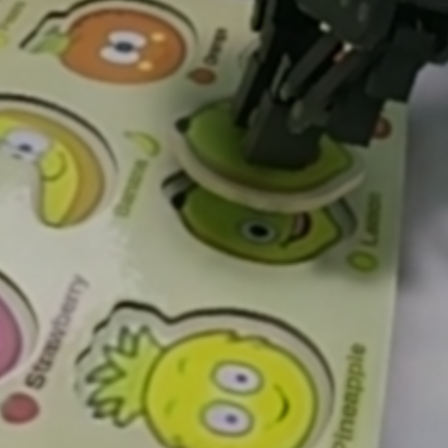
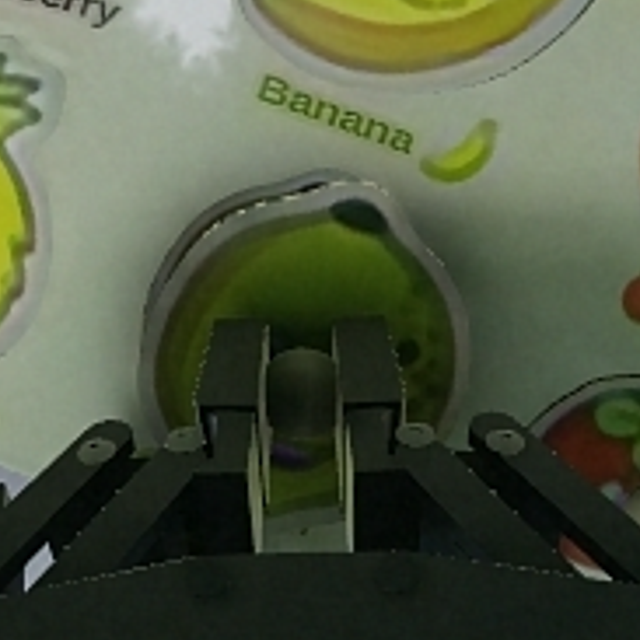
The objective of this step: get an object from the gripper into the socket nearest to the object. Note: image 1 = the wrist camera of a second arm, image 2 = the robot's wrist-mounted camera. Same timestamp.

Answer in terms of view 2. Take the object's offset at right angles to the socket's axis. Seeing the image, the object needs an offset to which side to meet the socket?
The left

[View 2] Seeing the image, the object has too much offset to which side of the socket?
The right

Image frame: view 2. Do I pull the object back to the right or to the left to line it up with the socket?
left
